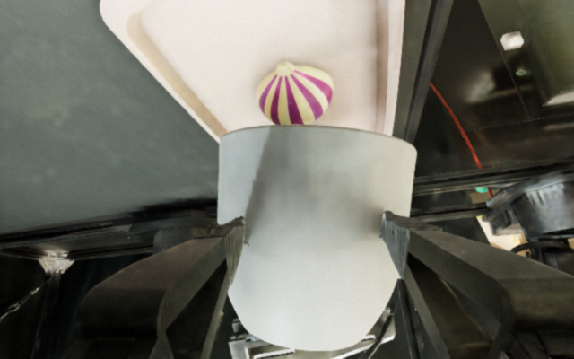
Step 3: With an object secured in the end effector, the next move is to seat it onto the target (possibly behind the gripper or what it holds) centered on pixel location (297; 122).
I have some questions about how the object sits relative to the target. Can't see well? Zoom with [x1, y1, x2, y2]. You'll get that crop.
[100, 0, 420, 320]
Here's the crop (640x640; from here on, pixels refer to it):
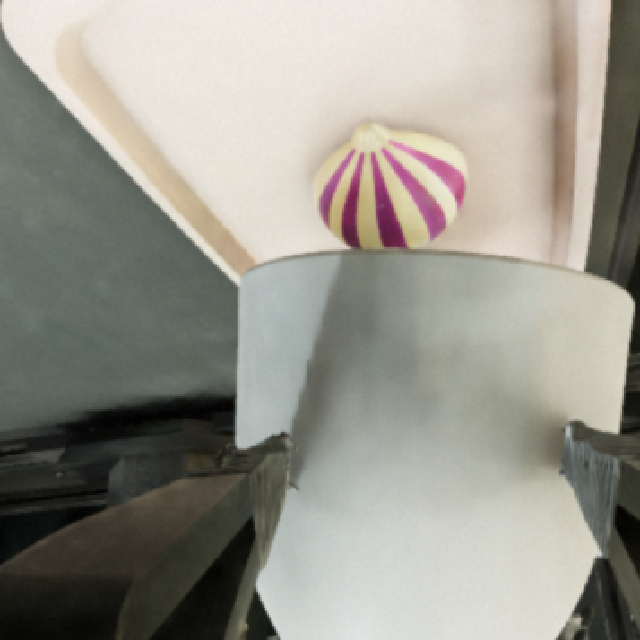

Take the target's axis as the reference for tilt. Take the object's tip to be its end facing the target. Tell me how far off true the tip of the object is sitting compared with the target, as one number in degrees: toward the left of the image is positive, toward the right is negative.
-9°

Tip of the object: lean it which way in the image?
Left

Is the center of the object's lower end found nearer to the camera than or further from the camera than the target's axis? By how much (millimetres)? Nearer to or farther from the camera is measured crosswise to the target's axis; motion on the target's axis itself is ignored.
0 mm

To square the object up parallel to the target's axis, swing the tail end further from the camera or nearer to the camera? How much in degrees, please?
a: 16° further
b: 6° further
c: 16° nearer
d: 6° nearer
c

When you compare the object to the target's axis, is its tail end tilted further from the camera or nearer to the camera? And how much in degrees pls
Further, 16°

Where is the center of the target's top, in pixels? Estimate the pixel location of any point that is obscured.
(394, 244)

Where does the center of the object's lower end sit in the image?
(431, 300)

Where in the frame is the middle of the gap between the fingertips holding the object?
(426, 443)

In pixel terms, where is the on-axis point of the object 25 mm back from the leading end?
(426, 374)

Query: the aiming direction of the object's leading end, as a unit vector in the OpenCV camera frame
[0.08, -0.99, 0.12]

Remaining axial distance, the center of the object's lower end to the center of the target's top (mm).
23 mm

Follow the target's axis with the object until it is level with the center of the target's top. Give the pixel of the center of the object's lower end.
(424, 241)

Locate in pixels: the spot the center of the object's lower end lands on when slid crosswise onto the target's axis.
(399, 303)

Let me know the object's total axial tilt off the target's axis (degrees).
18°
